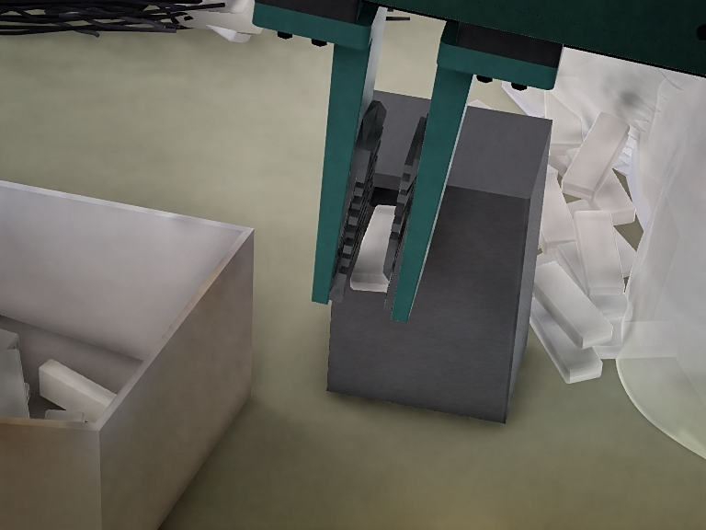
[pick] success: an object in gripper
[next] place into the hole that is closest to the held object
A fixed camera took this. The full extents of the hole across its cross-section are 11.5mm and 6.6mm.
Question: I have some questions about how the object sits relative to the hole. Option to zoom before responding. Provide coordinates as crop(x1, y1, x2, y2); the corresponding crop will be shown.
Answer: crop(300, 150, 480, 330)
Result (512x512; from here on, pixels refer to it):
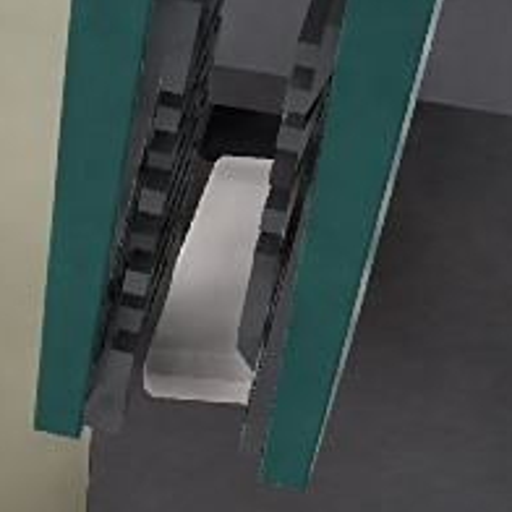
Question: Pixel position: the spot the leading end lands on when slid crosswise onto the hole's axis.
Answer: (258, 149)
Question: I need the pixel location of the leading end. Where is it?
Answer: (275, 181)
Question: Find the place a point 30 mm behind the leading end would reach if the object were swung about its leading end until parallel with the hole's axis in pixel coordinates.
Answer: (205, 386)
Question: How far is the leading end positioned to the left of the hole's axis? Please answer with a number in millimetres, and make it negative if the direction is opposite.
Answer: -2.4
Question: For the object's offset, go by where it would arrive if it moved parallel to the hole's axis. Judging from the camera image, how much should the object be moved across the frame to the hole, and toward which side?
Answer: 2.4 mm toward the left
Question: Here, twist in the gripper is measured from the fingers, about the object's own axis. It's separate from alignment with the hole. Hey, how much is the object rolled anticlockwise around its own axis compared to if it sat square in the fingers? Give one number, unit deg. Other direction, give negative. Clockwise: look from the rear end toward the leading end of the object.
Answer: 11
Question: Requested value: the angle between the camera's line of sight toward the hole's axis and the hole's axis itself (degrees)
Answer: 39 degrees
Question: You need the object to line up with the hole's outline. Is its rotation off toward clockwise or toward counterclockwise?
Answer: It's off toward counterclockwise.
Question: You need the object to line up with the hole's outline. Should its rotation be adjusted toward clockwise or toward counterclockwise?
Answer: It should be adjusted toward clockwise.
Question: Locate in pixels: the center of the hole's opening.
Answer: (261, 141)
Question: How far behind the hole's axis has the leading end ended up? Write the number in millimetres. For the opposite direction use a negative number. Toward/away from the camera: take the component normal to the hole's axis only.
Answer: 2.8
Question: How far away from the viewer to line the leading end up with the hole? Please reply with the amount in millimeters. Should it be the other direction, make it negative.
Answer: -2.8
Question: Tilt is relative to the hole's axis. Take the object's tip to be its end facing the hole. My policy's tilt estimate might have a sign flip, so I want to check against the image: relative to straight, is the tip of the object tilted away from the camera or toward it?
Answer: The tip is tilted away from the camera.
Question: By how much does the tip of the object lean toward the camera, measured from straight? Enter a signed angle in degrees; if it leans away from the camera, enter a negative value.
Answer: -5°
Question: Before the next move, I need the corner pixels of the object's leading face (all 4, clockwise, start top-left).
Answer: (216, 151), (330, 159), (333, 211), (219, 203)
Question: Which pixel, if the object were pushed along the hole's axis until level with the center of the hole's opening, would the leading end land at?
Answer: (278, 172)
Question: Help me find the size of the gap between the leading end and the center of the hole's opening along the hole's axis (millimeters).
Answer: 1.3 mm
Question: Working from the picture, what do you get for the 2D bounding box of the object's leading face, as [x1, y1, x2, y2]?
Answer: [216, 151, 333, 211]
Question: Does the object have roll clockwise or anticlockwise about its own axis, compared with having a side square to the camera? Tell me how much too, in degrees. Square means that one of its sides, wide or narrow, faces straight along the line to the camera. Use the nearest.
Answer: anticlockwise, 20 degrees
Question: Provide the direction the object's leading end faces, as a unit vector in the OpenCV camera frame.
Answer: [0.21, -0.55, 0.81]
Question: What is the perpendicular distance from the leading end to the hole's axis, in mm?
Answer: 3.7 mm
